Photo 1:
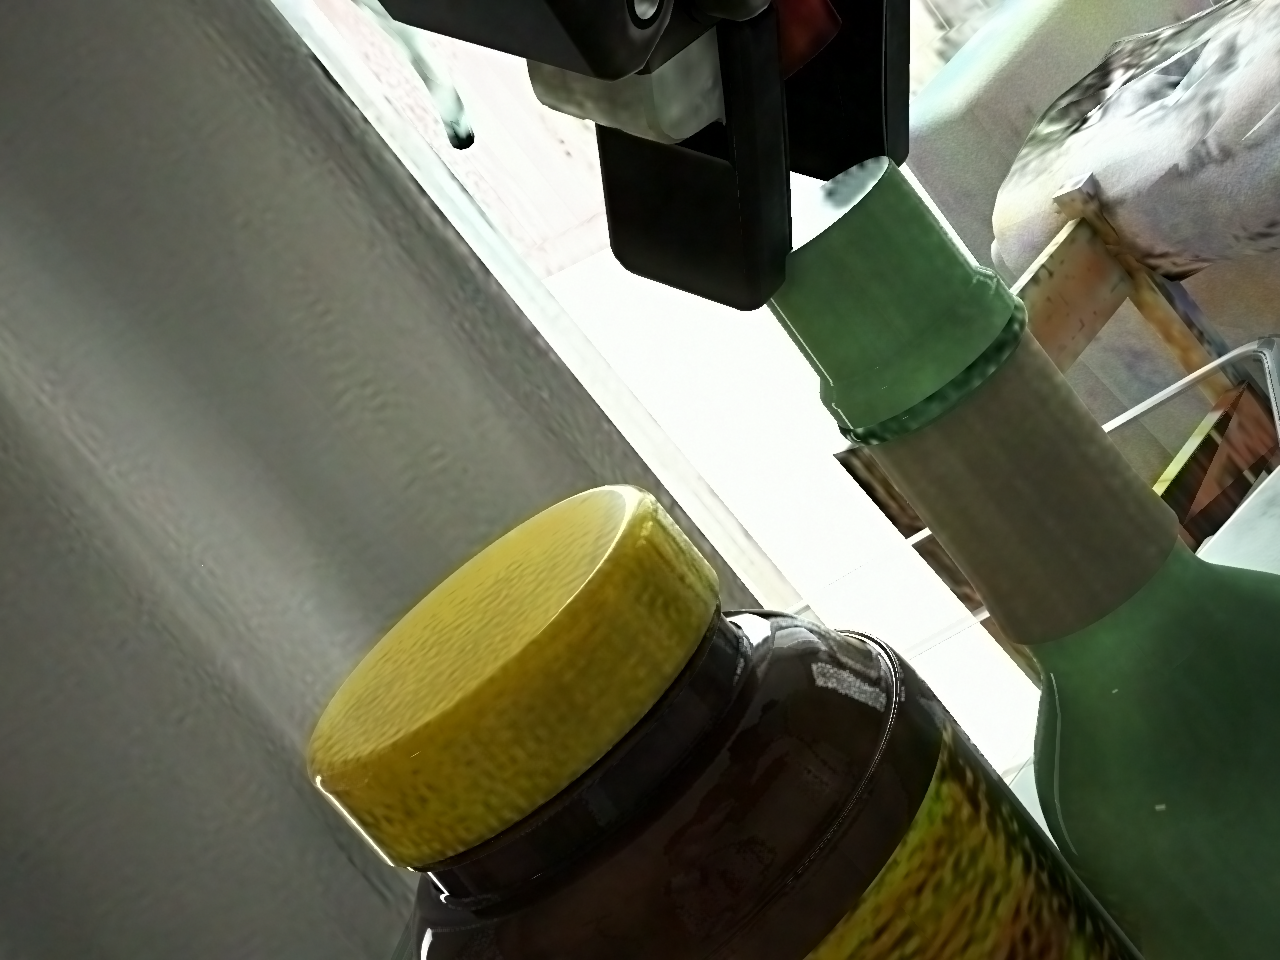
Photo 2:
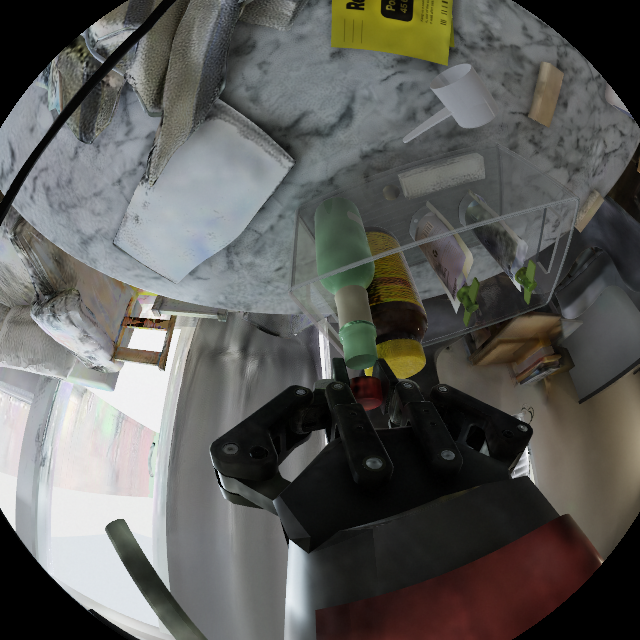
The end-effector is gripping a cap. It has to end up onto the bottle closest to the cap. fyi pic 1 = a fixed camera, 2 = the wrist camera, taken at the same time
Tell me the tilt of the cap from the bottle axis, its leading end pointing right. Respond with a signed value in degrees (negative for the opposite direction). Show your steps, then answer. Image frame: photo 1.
Leading end at (755,78)
10 mm back along its center line: (708,4)
If it were straight, that would be at (702,7)
The difference has a component of 6.3 px right
At about 9.0 px/mm, that's 6.3 / 9.0 = 0.7 mm
Its rear end leans asin(0.7 / 10) = 4° that way, so its leading end points left
Answer: -4

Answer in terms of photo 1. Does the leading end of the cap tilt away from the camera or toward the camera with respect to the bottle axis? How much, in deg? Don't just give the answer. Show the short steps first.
If it were straight, the cap would be seen about 82° from end-on
It's seen about 81° from end-on
Its rear end leans 82 - 81 = 1° toward the camera, so its leading end points away from the camera
Answer: away, 1 degree

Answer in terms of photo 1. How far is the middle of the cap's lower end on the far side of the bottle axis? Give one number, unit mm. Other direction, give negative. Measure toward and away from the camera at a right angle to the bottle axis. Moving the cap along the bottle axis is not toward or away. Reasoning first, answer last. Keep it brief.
Photo 1: leading end at (755,78), bottle at (813,213)
Photo 2: leading end at (361,384), bottle at (362,362)
Let g be the gap along the axis, d the offset away from photo 1's camera, and s the offset to the right in photo 1
s ≈ 3.8 mm
In photo 1 it looks 16.2 mm out along the axis: 0.98 g + 0.2 d = 16.2
In photo 2 it looks -2.3 mm across the axis (right is positive): -0.86 d - 0.5 s = -2.3
Solving: g = 16.4 mm, d = 0.5 mm
Answer: 0.5

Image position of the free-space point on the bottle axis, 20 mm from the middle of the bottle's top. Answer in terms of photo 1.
(710,75)

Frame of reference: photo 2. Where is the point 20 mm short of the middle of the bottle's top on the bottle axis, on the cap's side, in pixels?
(366,391)

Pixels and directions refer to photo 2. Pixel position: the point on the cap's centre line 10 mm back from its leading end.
(362,399)

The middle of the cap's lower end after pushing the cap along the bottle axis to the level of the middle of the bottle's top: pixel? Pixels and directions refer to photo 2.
(358,361)

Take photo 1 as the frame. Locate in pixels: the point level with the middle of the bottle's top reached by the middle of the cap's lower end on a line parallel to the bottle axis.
(840,192)
